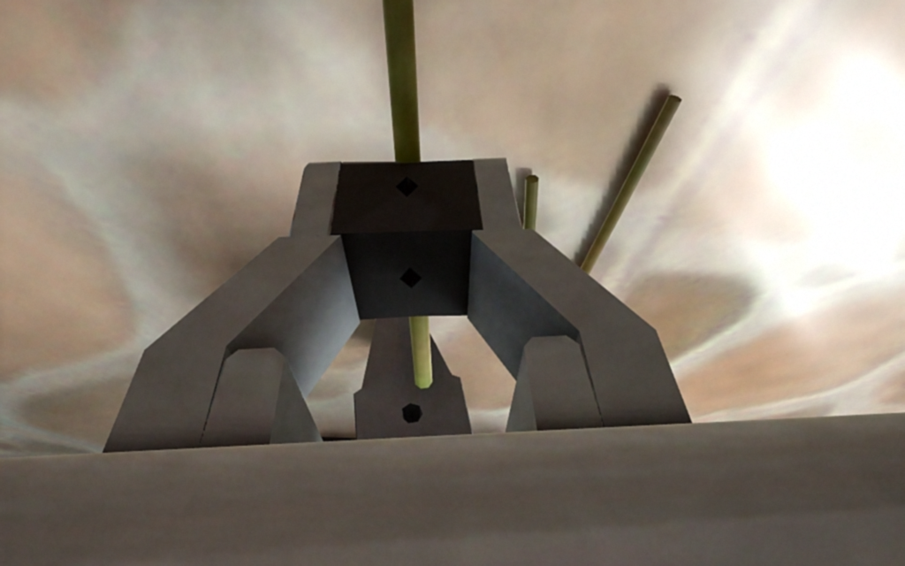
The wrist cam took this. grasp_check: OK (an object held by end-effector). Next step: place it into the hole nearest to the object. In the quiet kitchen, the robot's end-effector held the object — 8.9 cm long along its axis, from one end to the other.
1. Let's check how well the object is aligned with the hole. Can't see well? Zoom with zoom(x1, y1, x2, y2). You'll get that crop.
zoom(300, 290, 470, 460)
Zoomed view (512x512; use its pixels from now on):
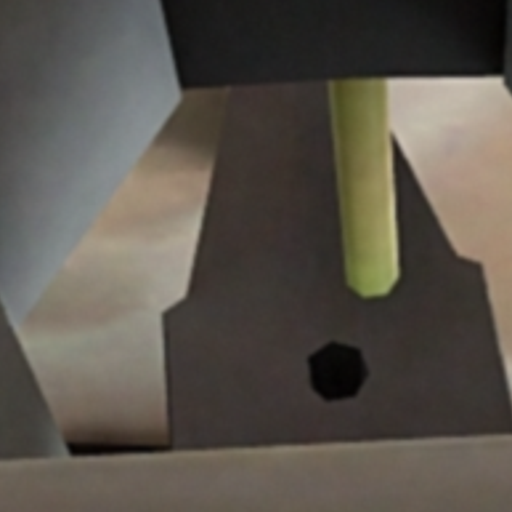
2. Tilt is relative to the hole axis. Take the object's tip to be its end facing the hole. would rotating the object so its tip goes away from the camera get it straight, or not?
yes
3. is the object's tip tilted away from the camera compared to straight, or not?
no
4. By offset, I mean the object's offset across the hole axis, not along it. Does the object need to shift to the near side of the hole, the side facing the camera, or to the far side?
near
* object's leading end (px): [372, 275]
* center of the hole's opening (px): [336, 371]
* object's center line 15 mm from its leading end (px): [363, 150]
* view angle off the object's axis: 34°
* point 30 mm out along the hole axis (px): [317, 158]
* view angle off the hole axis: 26°
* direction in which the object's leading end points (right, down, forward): [0.00, 0.71, 0.71]
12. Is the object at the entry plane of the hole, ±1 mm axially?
no
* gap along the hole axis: 9.6 mm
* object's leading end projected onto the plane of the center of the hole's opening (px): [375, 335]
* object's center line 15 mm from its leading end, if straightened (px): [367, 165]
